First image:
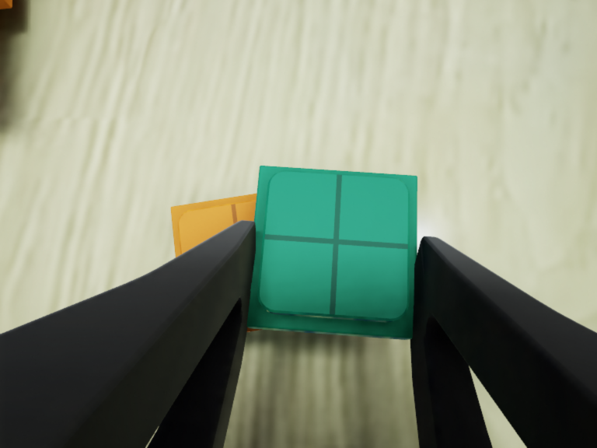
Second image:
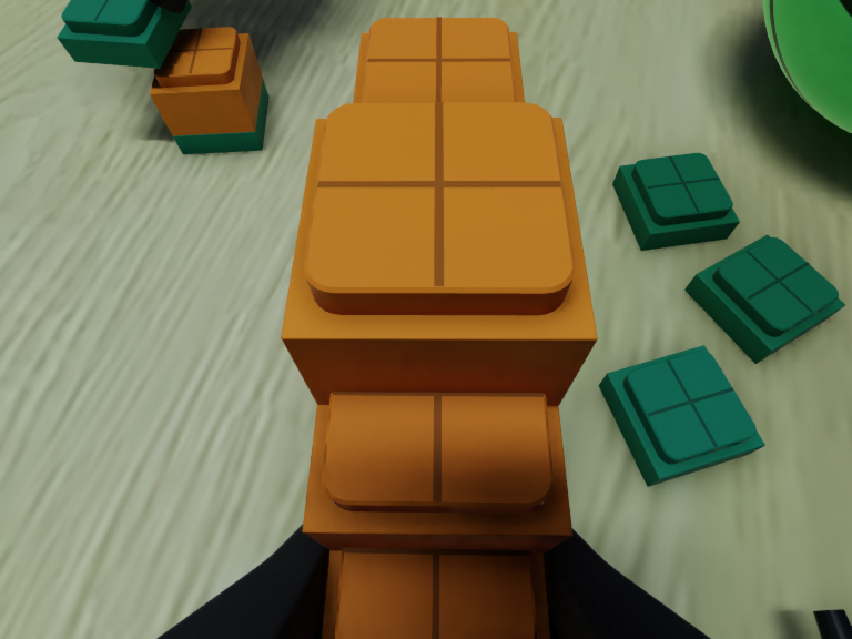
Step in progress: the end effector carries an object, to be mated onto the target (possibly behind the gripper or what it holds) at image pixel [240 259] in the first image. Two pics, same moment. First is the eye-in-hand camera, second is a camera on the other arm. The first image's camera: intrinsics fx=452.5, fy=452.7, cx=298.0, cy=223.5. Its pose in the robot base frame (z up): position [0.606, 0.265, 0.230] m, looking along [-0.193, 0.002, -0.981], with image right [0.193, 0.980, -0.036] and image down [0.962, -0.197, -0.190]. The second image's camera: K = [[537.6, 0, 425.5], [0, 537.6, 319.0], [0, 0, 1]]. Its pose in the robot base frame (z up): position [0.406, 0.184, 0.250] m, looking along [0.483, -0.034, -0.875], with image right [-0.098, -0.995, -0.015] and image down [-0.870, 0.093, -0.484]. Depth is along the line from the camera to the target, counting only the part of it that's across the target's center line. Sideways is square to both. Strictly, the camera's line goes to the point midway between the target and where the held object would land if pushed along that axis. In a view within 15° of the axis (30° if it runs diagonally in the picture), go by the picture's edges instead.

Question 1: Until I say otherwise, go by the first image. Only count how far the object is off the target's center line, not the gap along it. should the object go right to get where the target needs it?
no
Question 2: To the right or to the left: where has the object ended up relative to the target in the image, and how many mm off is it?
To the right, 20.1 mm
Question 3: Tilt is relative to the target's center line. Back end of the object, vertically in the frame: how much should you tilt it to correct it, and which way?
4°, down
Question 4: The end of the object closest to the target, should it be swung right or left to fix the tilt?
It should be swung right.
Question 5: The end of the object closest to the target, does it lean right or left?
It leans left.
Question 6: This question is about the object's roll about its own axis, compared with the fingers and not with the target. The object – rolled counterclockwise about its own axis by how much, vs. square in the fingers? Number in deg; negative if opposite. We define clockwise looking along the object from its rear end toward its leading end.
1
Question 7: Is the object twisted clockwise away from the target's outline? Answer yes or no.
Yes
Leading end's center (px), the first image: (331, 256)
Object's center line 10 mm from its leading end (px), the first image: (334, 246)
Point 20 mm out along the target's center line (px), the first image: (222, 247)
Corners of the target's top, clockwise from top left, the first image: (174, 210), (290, 192), (309, 311), (186, 330)
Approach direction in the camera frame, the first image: [0.04, 0.19, 0.98]
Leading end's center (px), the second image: (134, 33)
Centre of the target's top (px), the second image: (195, 49)
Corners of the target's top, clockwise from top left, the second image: (164, 28), (237, 25), (228, 72), (150, 76)
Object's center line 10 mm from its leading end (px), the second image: (118, 6)
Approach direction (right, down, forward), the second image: [0.02, 0.48, 0.87]
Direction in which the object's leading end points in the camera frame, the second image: [0.05, 0.42, 0.91]
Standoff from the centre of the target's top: 5.1 mm
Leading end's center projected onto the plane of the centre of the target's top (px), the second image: (141, 47)
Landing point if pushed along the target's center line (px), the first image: (330, 259)
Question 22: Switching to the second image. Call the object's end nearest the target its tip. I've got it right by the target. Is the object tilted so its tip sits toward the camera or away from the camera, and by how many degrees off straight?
Tip away from the camera, 3°
